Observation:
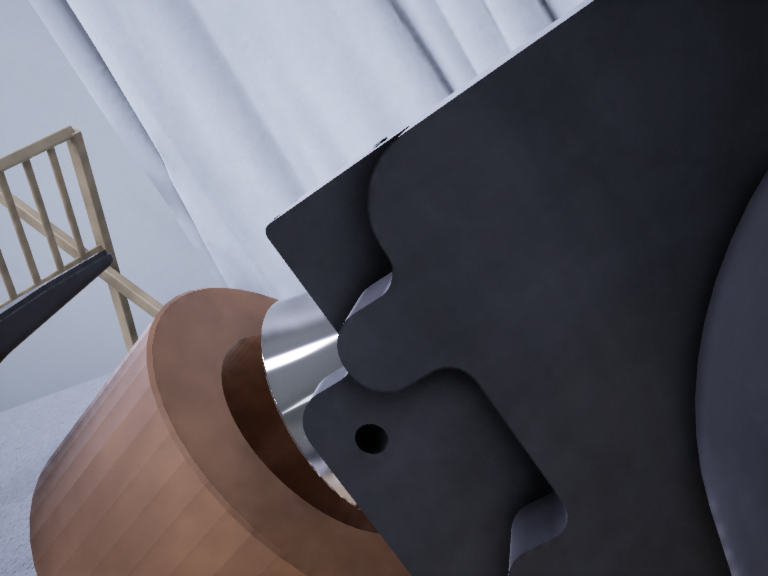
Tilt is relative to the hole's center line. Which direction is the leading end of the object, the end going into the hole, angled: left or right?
left
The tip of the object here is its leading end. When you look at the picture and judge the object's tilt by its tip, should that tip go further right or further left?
The tip should go further right.
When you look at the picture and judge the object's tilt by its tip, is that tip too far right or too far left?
The tip is too far left.
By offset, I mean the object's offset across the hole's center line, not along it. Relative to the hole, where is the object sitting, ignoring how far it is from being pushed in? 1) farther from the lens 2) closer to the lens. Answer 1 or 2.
2
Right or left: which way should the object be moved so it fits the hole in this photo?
right
